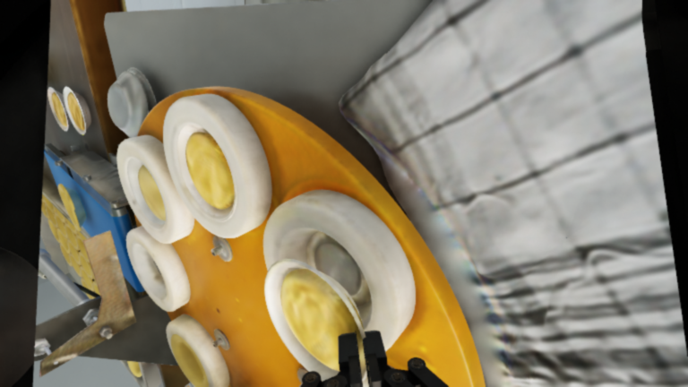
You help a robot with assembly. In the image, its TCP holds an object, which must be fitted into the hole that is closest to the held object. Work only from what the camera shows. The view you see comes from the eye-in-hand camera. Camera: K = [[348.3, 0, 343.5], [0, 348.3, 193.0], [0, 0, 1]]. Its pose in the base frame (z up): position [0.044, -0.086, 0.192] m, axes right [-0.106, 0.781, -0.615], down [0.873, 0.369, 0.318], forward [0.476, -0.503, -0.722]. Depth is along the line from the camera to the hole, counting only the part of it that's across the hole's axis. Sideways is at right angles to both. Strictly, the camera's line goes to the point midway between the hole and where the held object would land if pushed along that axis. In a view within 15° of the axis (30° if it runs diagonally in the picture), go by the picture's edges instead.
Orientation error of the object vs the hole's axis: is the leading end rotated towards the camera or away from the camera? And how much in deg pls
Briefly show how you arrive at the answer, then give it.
If it were straight, the object would be seen about 56° from end-on
It's seen about 57° from end-on
Its rear end leans 57 - 56 = 1° away from the camera, so its leading end points towards the camera
Answer: towards, 1°
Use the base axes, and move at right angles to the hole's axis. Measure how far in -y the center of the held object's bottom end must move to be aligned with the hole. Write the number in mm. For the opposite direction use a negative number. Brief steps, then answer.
Move down in the image ≈ -13.9 mm, along [0.51, 0.86, 0.00]
Move away from the camera ≈ 3.3 mm, along [0.86, -0.51, 0.00]
y: -13.9 × 0.86 + 3.3 × -0.51 = -13.6 mm
Answer: +13.6
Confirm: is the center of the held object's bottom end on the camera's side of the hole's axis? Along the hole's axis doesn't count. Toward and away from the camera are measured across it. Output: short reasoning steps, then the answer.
Leading end at (328, 309), hole at (321, 283)
Gap along the axis ≈ 9.1 mm
Pushed straight in, it lands at (339, 300)
Its miss has a component of 3.4 px towards the camera
Scale that way ≈ 1.02 px/mm
Offset = 3.4 / 1.02 = 3.3 mm
Answer: yes
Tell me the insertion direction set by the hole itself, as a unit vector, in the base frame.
[0.00, 0.00, -1.00]
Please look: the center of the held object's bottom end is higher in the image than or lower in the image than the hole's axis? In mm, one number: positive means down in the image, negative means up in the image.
+13.9
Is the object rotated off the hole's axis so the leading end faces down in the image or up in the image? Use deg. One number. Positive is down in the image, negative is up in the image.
+1
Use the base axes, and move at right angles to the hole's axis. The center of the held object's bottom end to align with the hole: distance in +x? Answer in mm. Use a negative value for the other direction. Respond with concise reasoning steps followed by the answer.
Move down in the image ≈ -13.9 mm, along [0.51, 0.86, 0.00]
Move away from the camera ≈ 3.3 mm, along [0.86, -0.51, 0.00]
x: -13.9 × 0.51 + 3.3 × 0.86 = -4.3 mm
Answer: -4.3
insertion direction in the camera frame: [0.61, -0.32, 0.72]
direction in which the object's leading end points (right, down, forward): [0.63, -0.31, 0.71]
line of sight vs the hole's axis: 55°
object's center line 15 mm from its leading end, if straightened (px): (310, 325)
